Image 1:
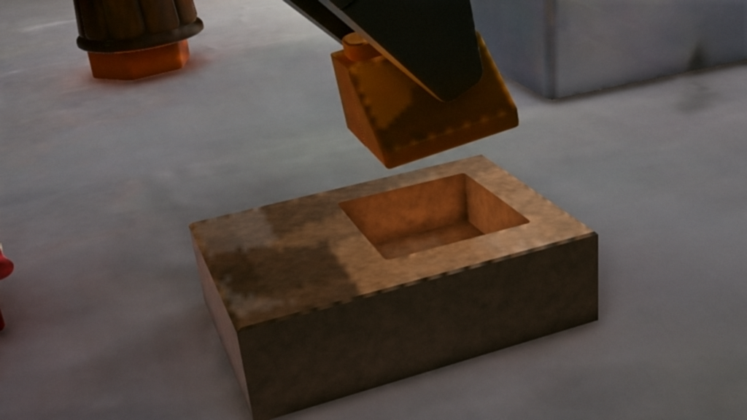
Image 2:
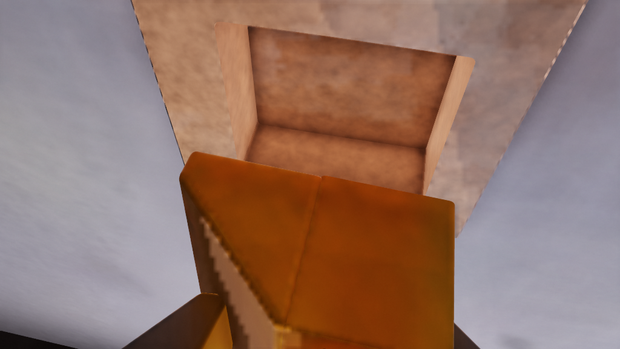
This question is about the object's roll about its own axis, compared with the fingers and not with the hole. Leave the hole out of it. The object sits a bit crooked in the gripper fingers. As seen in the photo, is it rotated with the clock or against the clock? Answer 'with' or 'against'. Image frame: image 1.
with
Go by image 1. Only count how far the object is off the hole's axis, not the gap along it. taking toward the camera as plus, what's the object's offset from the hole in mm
-1.1 mm
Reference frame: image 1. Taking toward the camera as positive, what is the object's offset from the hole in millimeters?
-1.1 mm
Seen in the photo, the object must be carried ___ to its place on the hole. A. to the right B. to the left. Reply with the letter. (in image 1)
B
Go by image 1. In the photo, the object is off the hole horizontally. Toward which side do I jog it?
The left side
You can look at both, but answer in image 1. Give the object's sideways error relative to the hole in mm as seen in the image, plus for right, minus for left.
+1.6 mm
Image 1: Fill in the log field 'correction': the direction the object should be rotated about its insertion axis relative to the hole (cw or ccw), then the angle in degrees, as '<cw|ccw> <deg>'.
ccw 2
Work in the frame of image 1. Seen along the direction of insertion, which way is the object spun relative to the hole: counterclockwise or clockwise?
It's spun clockwise.
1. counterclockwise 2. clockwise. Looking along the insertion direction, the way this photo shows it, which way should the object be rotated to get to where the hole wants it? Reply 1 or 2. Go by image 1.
1
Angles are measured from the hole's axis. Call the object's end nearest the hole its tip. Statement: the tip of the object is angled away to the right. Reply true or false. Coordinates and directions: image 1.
true
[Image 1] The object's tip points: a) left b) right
b
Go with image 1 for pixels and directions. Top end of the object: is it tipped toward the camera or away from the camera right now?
toward
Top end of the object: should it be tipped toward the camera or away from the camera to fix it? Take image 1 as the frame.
away
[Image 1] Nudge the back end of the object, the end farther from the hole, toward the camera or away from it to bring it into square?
Away from it
